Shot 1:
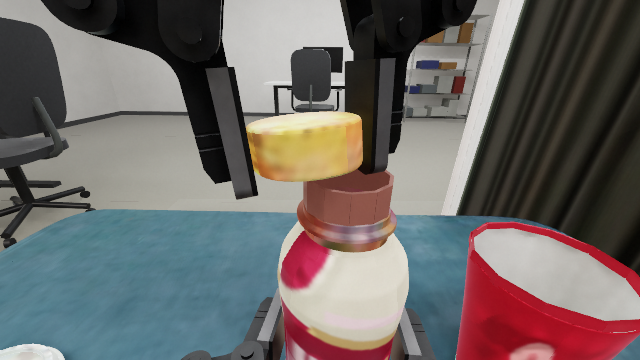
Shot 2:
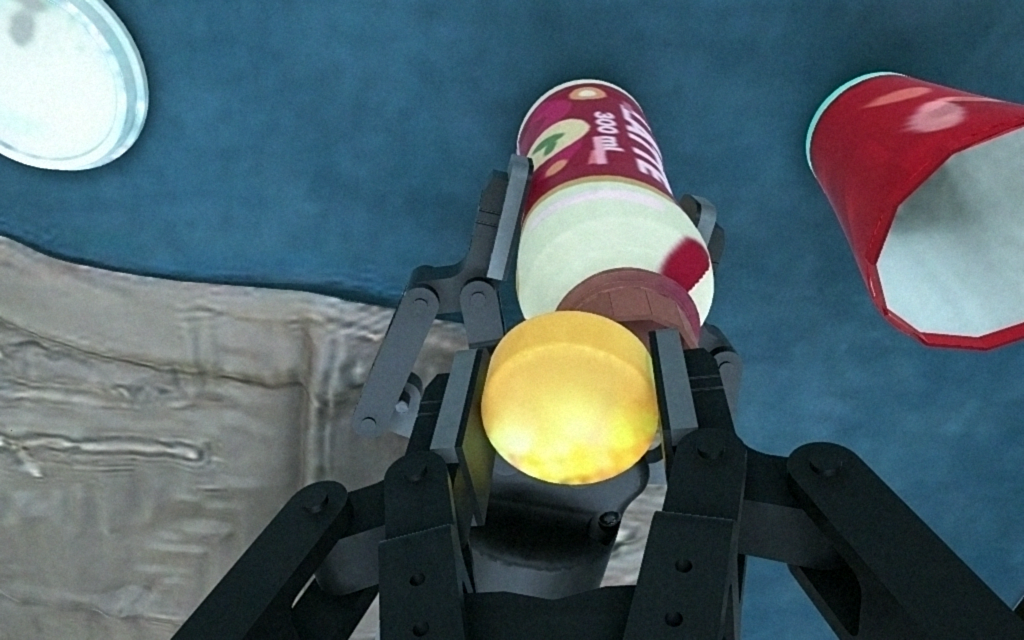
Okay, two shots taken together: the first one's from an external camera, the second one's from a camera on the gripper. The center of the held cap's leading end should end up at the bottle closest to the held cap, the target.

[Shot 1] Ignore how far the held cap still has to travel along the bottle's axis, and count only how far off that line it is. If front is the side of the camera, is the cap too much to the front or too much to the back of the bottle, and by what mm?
Too much to the front, 1 mm.

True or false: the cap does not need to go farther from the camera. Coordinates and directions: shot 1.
False

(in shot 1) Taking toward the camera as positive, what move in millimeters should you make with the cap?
-1 mm

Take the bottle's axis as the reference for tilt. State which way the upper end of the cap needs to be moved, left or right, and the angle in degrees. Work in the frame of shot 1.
Right, 4 degrees

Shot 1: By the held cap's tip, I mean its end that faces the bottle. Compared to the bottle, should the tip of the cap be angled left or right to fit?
Left.

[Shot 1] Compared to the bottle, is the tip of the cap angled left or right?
Right.

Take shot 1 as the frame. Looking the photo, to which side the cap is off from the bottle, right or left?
Left

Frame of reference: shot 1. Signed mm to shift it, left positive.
-15 mm

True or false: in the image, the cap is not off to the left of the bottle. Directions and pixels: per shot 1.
False
